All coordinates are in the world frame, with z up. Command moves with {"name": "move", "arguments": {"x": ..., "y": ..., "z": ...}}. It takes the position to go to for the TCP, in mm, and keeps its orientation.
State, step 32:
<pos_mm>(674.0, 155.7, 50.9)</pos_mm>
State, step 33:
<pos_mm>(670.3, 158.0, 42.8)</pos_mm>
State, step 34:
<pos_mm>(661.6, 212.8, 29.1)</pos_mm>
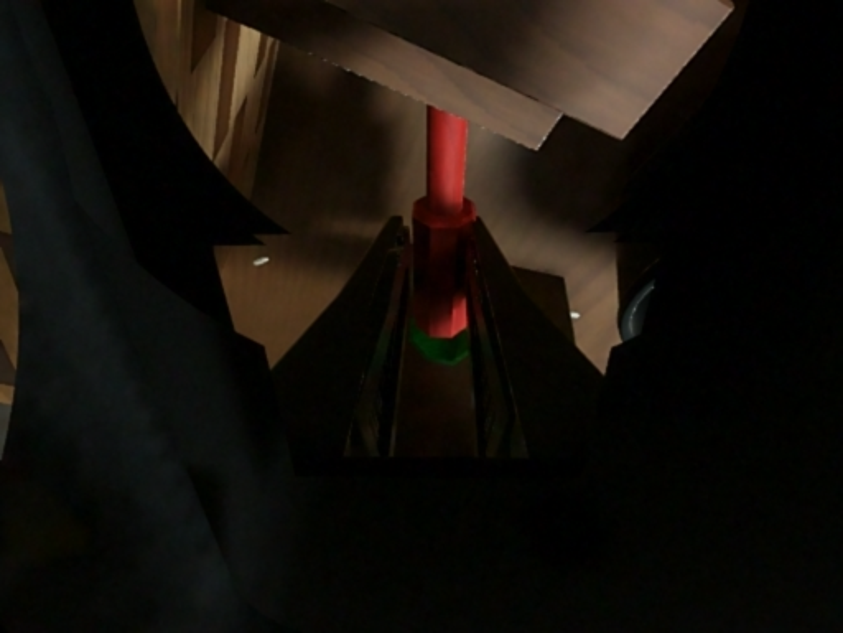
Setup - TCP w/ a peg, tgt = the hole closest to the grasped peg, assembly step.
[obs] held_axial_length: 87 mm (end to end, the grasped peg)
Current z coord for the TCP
29.1 mm
